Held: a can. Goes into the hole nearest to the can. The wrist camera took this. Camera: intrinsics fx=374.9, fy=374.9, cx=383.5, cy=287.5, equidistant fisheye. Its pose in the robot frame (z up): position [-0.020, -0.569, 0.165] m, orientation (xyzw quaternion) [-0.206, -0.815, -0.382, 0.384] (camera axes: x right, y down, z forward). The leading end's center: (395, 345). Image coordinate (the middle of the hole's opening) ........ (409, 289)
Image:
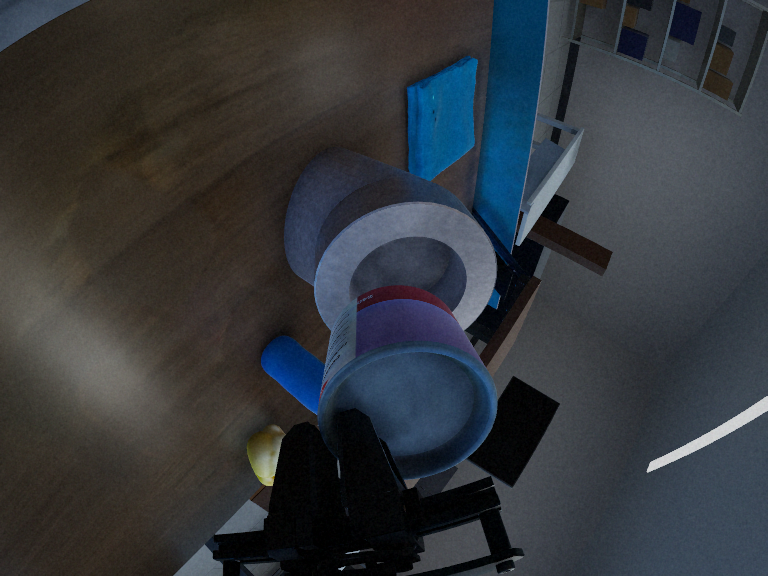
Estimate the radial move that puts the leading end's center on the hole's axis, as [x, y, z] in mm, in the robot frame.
[-11.1, -5.3, 8.4]
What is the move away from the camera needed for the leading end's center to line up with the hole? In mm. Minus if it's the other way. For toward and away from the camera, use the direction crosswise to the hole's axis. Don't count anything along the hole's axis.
-3.3
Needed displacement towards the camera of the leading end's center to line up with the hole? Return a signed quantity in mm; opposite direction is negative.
+3.3
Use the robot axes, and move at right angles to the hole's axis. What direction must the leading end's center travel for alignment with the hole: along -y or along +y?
-y
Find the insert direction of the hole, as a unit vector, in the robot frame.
[-0.66, 0.25, -0.71]
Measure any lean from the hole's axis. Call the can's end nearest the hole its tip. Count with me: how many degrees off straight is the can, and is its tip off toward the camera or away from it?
15 degrees, away from the camera.
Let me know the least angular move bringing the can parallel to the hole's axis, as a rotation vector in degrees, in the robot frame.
[-11, -2, 10]
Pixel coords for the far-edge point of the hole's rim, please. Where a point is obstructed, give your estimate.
(419, 331)
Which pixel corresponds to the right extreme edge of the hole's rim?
(466, 273)
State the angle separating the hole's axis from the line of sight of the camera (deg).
38°
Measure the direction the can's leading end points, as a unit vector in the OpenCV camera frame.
[-0.07, -0.37, 0.93]
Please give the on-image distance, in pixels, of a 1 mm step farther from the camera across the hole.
1.4
